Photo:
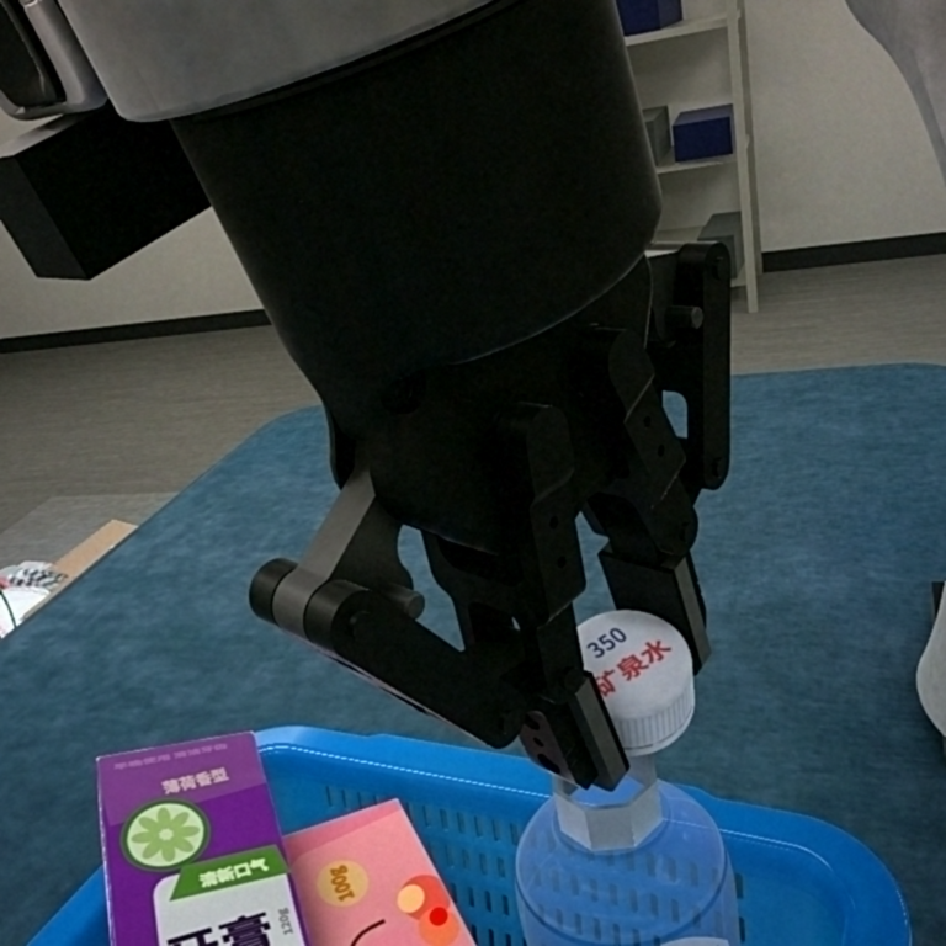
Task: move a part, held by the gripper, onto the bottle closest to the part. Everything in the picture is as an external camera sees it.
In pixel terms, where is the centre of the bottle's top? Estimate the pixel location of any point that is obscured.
x=603, y=770

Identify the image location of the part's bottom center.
x=628, y=699

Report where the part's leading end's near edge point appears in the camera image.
x=638, y=756

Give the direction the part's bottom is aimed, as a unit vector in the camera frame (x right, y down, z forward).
[0.17, 0.74, 0.65]

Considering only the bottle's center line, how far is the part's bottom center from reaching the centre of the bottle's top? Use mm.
11.4 mm

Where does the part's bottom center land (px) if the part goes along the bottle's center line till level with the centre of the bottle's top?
x=633, y=734

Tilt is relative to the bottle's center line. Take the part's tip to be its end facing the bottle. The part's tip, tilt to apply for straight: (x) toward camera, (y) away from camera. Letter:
x

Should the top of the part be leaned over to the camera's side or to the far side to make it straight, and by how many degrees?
To the far side, 16 degrees.

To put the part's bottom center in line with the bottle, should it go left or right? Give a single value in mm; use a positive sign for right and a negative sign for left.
-9.1

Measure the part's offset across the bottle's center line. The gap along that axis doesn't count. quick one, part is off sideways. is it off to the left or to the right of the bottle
to the right

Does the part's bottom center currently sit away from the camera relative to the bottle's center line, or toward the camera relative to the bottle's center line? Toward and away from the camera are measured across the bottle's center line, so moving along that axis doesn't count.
away
